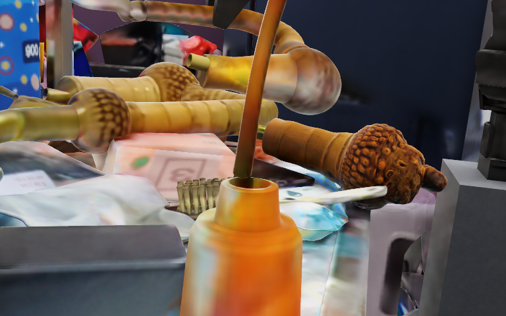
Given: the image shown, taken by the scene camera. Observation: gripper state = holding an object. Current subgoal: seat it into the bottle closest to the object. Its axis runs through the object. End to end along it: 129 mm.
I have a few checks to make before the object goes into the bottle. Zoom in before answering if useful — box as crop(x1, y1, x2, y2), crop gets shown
crop(170, 100, 290, 220)
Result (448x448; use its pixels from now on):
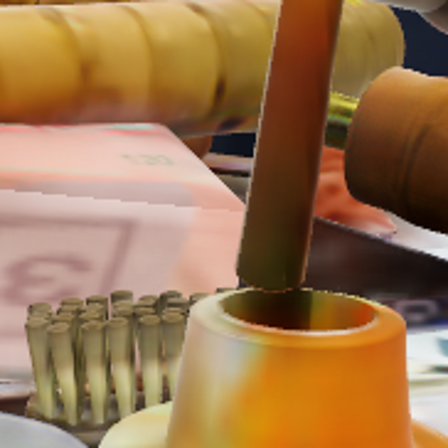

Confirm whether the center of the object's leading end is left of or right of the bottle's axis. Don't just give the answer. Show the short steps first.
Lower end at [266, 283], bottle at [299, 309]
Gap along the axis ≈ 1.2 mm
Pushed straight in, it lands at [266, 295]
Its miss has a component of 33.7 px left
Scale that way ≈ 10.33 px/mm
Offset = 33.7 / 10.33 = 3.3 mm
=> Left

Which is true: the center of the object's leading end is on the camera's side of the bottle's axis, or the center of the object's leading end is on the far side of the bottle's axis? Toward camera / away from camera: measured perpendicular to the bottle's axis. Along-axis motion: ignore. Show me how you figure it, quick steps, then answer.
Lower end at [266, 283], bottle at [299, 309]
Gap along the axis ≈ 1.2 mm
Pushed straight in, it lands at [266, 295]
Its miss has a component of 11.9 px away from the camera
Scale that way ≈ 2.83 px/mm
Offset = 11.9 / 2.83 = 4.2 mm
=> Far side

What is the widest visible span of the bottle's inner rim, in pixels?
153 px

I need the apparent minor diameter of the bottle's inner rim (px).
42 px

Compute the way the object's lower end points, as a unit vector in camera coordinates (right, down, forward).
[-0.21, 0.93, 0.29]

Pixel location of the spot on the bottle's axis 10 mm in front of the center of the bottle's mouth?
[306, 208]

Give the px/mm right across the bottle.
10.4

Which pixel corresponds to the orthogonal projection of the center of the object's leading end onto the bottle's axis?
[299, 297]

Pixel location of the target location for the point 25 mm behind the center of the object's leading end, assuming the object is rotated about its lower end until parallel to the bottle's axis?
[284, 29]
